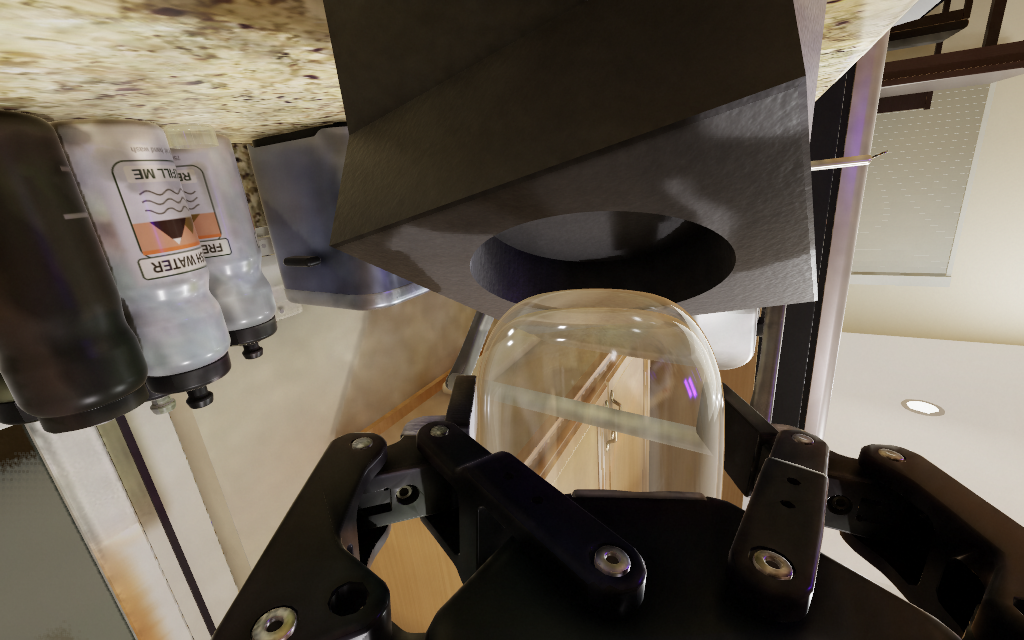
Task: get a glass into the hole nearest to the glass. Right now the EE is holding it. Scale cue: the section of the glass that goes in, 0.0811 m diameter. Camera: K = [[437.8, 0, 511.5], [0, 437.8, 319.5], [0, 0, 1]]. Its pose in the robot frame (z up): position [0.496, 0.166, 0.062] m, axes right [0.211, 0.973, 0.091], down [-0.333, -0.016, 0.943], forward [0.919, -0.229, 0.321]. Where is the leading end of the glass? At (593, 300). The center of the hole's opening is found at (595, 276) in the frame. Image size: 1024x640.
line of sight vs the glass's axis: 79.5°
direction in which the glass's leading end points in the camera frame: [0.03, -0.99, 0.14]
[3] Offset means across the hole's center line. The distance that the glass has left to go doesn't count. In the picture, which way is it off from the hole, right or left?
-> left
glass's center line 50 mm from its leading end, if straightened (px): (593, 443)
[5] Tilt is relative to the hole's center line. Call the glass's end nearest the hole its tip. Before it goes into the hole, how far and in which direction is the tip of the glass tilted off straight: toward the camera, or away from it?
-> 8.4° toward the camera
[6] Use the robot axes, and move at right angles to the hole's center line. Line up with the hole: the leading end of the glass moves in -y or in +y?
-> +y
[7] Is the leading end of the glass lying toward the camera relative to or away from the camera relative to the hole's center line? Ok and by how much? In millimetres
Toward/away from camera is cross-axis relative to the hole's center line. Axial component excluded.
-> away, 13.3 mm
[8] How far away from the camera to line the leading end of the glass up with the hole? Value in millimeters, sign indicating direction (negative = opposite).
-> -13.3
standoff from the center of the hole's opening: 4.2 mm
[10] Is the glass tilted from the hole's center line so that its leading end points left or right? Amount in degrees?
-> right, 0.3°
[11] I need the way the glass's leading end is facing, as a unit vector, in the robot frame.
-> [0.46, 0.01, -0.89]
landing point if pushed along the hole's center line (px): (593, 289)
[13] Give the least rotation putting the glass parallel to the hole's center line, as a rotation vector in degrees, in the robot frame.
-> [-1, -8, 0]
